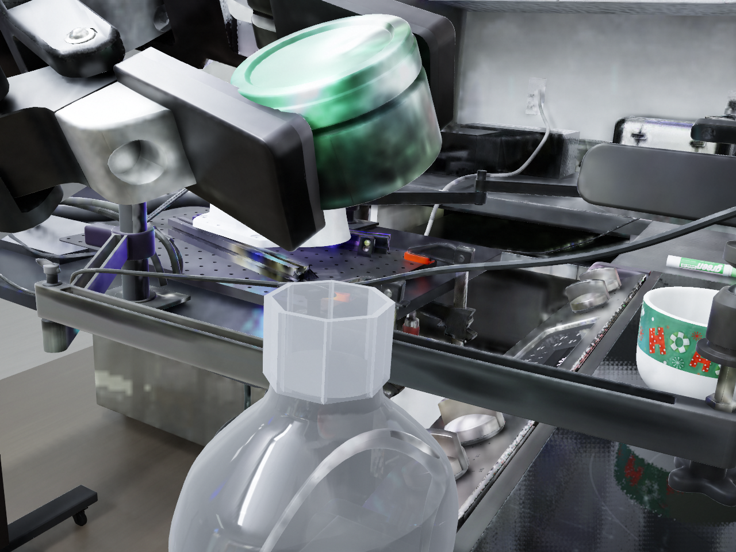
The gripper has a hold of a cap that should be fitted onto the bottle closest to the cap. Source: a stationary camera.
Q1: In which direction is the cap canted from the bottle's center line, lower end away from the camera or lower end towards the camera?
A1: Away

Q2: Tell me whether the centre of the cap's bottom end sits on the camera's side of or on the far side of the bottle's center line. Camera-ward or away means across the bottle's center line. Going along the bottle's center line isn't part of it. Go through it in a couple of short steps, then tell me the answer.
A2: Lower end at (354, 161), bottle at (329, 298)
Gap along the axis ≈ 27.8 mm
Pushed straight on, it lands at (347, 313)
Its miss has a component of 14.0 px towards the camera
Scale that way ≈ 1.74 px/mm
Offset = 14.0 / 1.74 = 8.0 mm
Answer: Camera's side

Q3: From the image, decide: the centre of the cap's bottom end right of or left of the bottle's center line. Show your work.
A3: Lower end at (354, 161), bottle at (329, 298)
Gap along the axis ≈ 27.8 mm
Pushed straight on, it lands at (347, 313)
Its miss has a component of 18.5 px right
Scale that way ≈ 5.31 px/mm
Offset = 18.5 / 5.31 = 3.5 mm
Answer: Right

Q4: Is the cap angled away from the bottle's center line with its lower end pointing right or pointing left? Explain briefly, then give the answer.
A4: Lower end at (354, 161)
10 mm back along its center line: (337, 108)
If it were straight, that would be at (357, 101)
The difference has a component of 19.5 px left
At about 6.04 px/mm, that's 19.5 / 6.04 = 3.2 mm
Its tail end leans asin(3.2 / 10) = 19° that way, so its lower end points right
Answer: Right

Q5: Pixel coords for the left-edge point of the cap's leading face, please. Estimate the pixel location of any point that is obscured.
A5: (270, 182)

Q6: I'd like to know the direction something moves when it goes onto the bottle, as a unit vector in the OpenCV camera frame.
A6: [-0.05, 0.96, 0.29]

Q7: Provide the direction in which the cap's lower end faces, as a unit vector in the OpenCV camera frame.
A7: [0.27, 0.77, 0.58]
